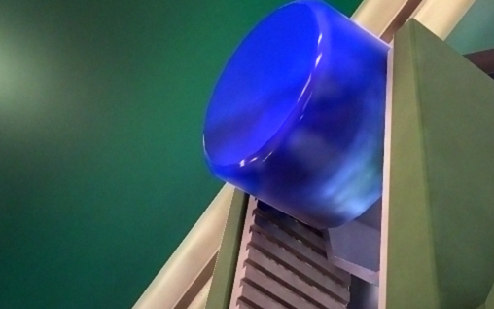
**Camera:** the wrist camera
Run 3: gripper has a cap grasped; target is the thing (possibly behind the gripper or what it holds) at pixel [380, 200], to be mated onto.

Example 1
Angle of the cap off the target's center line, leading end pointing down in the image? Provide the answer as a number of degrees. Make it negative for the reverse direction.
3
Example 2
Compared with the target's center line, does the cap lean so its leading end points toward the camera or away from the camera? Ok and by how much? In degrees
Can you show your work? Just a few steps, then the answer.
Leading end at [354, 139]
20 mm back along its center line: [266, 87]
If it were straight, that would be at [277, 99]
The difference has a component of 18.2 px away from the camera
At about 3.93 px/mm, that's 18.2 / 3.93 = 4.6 mm
Its back end leans asin(4.6 / 20) = 13° that way, so its leading end points toward the camera
Answer: toward, 13°
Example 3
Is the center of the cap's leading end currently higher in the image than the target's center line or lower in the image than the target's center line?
higher
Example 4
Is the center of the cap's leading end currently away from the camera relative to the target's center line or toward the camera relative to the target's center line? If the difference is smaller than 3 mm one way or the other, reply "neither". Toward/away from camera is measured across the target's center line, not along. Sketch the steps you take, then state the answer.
Leading end at [354, 139], target at [380, 200]
Gap along the axis ≈ 4.1 mm
Pushed straight on, it lands at [368, 146]
Its miss has a component of 33.9 px away from the camera
Scale that way ≈ 4.17 px/mm
Offset = 33.9 / 4.17 = 8.1 mm
Answer: away
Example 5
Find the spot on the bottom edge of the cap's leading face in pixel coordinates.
[307, 225]
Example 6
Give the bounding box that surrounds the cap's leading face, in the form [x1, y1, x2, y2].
[291, 53, 423, 228]
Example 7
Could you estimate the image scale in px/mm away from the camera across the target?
4.3
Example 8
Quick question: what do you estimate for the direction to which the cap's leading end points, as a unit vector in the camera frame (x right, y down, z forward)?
[0.75, 0.44, 0.49]
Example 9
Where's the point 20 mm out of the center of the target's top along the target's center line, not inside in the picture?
[304, 165]
